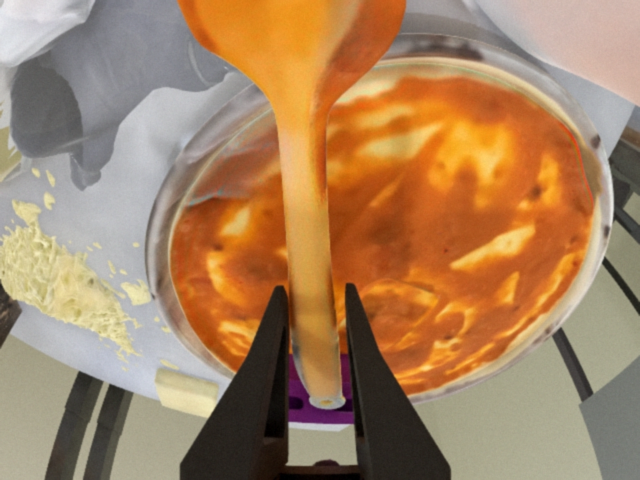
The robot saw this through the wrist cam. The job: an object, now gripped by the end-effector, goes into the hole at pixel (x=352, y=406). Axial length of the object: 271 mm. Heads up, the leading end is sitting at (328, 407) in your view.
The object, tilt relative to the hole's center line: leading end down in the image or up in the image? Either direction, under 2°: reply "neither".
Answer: down
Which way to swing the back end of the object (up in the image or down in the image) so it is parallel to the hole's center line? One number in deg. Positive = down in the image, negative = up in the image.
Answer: 26
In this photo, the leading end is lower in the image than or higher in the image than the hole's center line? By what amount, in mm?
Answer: 0.4 mm lower
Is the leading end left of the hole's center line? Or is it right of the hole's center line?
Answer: left
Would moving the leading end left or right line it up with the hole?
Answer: right
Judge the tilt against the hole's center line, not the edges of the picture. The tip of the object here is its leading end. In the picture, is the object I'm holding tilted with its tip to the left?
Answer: No
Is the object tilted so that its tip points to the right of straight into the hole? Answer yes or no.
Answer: yes
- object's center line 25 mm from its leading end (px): (325, 390)
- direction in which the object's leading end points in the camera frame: [0.09, 0.84, 0.54]
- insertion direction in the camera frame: [-0.02, 0.51, 0.86]
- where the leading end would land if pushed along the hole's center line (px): (328, 407)
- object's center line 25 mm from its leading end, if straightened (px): (330, 408)
